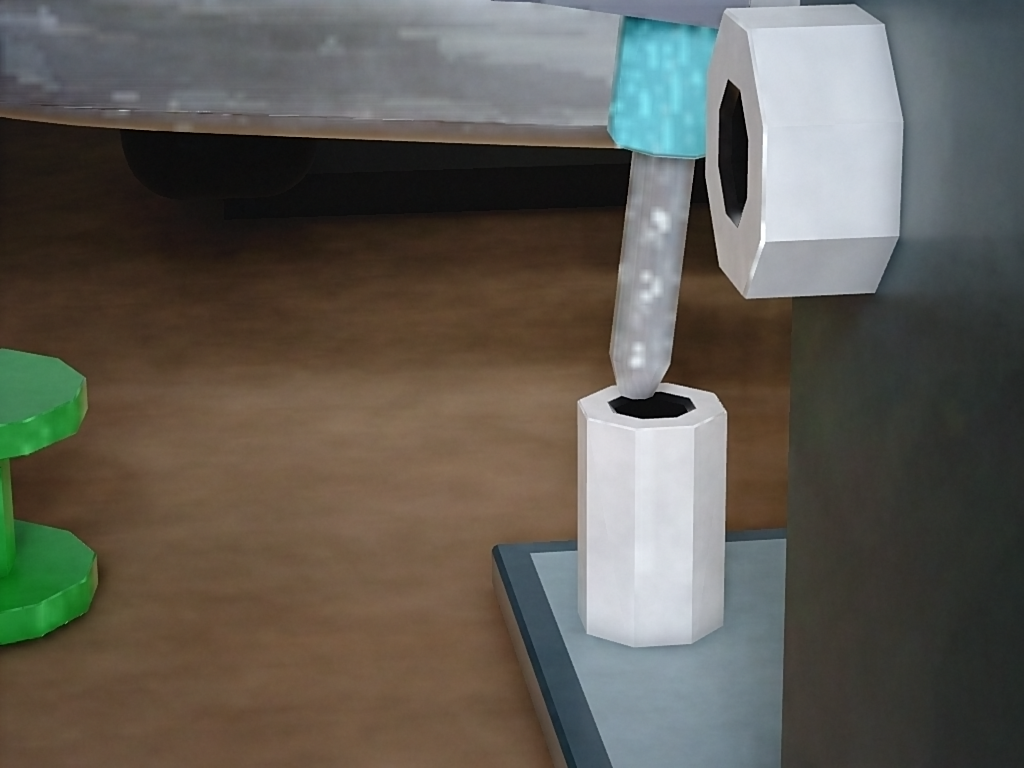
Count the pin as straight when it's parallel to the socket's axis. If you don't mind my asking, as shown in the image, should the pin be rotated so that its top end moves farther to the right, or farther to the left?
Its top end should move 6° farther to the left.

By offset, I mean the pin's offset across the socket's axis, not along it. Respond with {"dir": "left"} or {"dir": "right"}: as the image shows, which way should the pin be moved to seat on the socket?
{"dir": "right"}
